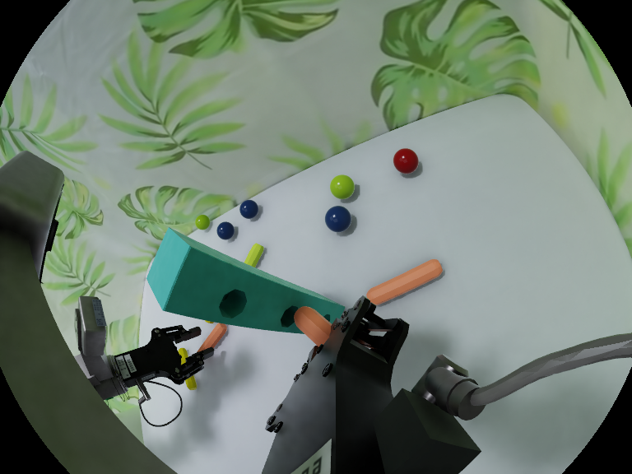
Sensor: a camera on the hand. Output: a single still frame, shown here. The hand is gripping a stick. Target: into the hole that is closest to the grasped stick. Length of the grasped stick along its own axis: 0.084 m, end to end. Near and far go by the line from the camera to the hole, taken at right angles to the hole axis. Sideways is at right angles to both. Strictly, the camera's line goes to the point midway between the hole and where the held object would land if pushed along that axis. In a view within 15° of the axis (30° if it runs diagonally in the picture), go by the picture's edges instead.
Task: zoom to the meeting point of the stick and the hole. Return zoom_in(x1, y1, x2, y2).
zoom_in(240, 260, 340, 360)
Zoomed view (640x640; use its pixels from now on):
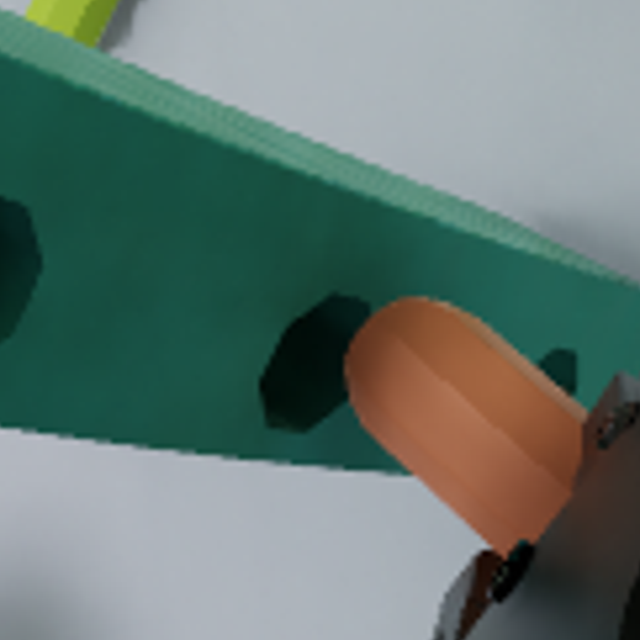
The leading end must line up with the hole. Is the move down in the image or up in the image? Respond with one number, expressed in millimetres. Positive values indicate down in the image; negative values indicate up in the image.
7.4
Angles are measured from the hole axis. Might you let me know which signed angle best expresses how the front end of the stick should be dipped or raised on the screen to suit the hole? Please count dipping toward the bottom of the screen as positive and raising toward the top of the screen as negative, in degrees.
+10°
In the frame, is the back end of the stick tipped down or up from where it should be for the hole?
down
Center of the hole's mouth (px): [318, 364]
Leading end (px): [384, 338]
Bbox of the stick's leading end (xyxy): [337, 291, 428, 384]
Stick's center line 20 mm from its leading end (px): [491, 435]
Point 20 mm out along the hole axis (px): [434, 438]
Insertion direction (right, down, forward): [-0.76, -0.26, 0.60]
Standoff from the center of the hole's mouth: 5.4 mm
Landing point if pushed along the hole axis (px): [354, 320]
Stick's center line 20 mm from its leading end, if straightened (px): [504, 409]
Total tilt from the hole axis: 11 degrees
